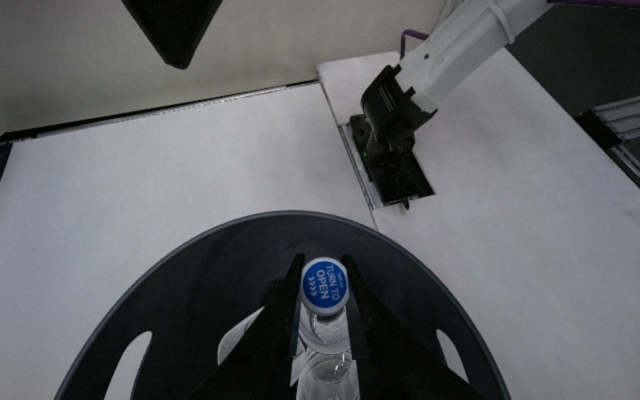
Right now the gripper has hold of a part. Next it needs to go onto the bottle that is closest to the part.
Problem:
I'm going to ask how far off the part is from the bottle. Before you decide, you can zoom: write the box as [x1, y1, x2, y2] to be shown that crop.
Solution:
[220, 230, 390, 400]
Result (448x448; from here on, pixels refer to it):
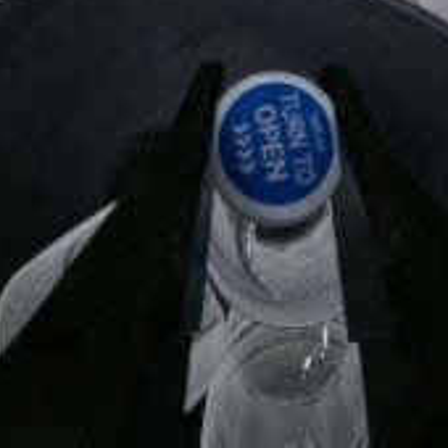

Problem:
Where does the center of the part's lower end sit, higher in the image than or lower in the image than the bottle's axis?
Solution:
Higher

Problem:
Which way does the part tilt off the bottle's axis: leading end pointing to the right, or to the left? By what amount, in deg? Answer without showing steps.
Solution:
Left, 1 deg

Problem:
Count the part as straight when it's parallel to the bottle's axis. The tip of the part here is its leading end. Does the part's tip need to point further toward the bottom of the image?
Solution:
No

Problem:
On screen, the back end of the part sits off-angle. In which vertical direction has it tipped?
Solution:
Up

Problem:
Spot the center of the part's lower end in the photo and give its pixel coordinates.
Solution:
(273, 152)

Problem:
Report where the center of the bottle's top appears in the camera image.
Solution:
(299, 240)

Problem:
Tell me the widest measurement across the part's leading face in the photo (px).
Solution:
142 px

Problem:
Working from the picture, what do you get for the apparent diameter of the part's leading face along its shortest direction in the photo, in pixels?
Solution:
131 px

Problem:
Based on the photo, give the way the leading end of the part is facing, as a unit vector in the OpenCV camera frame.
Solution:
[-0.02, 0.52, 0.85]

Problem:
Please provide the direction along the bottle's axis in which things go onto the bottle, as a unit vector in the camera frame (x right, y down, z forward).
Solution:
[0.00, 0.38, 0.93]

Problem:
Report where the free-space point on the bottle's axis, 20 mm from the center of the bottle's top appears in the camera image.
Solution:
(305, 257)

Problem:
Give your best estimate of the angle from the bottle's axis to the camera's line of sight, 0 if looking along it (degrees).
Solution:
9 deg

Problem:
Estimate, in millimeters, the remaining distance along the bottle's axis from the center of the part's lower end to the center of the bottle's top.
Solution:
Unclear from nearly end-on: roughly 3 to 19 mm. A side view would help.

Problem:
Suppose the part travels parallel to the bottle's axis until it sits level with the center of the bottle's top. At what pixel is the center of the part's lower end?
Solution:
(273, 152)

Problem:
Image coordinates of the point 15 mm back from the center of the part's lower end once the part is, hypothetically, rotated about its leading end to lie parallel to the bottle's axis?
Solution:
(275, 153)

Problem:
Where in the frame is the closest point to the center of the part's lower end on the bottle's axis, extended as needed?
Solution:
(301, 246)
